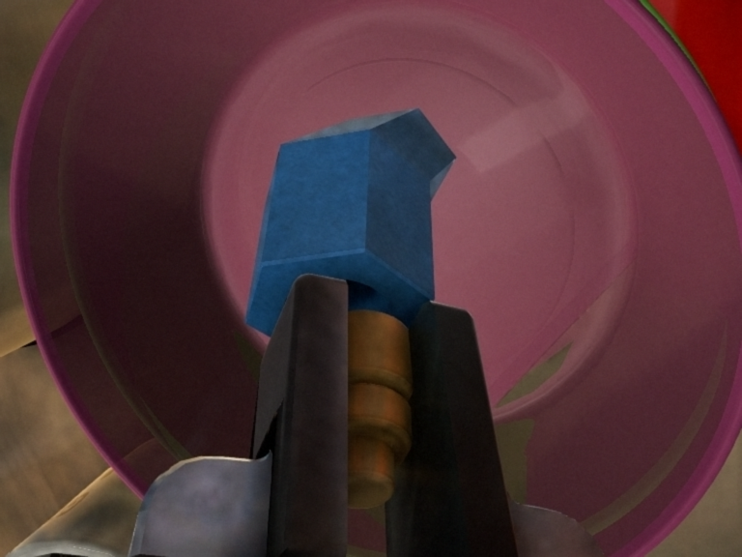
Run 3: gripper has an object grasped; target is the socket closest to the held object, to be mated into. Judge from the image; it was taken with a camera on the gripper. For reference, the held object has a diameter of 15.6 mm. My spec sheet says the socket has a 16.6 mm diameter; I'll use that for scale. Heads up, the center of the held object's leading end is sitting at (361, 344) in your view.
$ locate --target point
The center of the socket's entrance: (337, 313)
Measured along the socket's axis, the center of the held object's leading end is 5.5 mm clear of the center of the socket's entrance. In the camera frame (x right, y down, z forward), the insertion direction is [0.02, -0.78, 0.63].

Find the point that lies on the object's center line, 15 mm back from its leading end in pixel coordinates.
(360, 430)

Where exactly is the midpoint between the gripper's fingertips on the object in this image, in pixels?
(364, 335)

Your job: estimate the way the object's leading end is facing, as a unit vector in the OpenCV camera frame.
[-0.01, -0.68, 0.73]

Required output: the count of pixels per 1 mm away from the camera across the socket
3.9

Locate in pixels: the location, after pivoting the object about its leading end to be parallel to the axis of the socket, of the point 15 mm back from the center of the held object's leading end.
(357, 438)

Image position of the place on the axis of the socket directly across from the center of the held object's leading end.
(335, 343)

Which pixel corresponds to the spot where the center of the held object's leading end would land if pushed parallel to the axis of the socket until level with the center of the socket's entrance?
(362, 314)

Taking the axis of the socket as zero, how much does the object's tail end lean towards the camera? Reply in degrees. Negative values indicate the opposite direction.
8

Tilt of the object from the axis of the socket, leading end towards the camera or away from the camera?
Away

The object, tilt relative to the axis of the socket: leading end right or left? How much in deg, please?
1° left

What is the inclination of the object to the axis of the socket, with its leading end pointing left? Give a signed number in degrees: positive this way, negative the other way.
1
